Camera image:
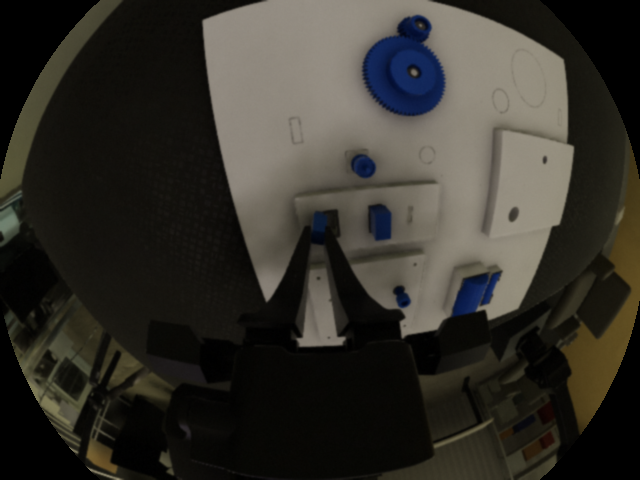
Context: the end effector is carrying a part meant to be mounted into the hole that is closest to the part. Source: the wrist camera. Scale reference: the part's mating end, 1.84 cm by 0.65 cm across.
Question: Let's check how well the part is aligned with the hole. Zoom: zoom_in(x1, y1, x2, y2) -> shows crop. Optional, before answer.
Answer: zoom_in(270, 170, 370, 270)
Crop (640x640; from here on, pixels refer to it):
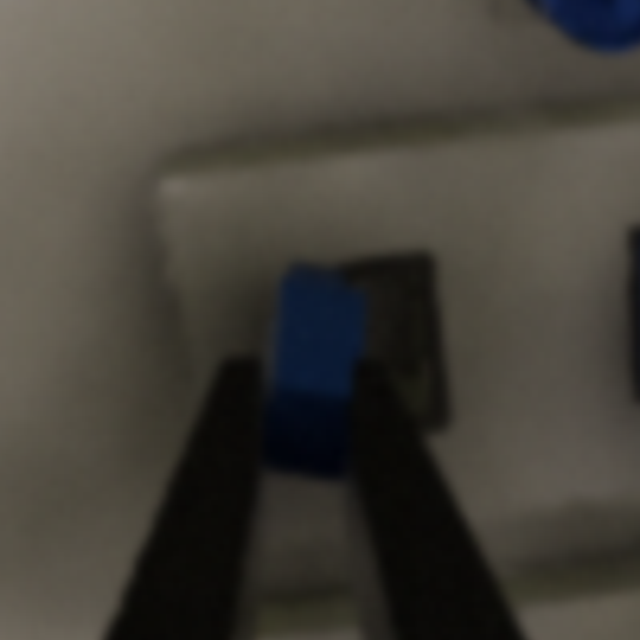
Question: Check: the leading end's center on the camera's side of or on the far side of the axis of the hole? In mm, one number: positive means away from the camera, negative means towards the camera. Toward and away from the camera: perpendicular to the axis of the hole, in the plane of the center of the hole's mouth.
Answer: -3.8
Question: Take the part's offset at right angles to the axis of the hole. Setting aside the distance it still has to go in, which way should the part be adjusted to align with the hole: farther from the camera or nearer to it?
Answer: Farther
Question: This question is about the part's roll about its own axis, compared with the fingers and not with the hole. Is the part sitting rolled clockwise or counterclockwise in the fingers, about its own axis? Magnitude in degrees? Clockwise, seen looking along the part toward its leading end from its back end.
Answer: clockwise, 12.3°
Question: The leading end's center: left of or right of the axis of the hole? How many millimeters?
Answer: left, 10.7 mm
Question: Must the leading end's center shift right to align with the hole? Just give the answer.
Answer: yes
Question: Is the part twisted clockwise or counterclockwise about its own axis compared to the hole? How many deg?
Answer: clockwise, 19.0°
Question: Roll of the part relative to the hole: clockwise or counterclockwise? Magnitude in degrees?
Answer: clockwise, 19.0°
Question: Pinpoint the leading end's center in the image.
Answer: [301, 336]
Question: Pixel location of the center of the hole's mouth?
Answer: [393, 349]
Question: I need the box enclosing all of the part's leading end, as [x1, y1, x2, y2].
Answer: [260, 259, 345, 409]
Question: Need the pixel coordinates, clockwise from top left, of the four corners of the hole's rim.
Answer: [353, 279], [416, 271], [431, 416], [371, 423]
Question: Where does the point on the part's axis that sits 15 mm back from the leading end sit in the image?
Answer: [305, 389]
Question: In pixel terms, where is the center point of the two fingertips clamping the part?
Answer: [293, 380]
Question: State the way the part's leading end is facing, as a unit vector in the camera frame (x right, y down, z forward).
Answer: [-0.04, -0.46, 0.89]
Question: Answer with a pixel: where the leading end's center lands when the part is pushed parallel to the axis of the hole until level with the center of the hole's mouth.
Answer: [301, 330]
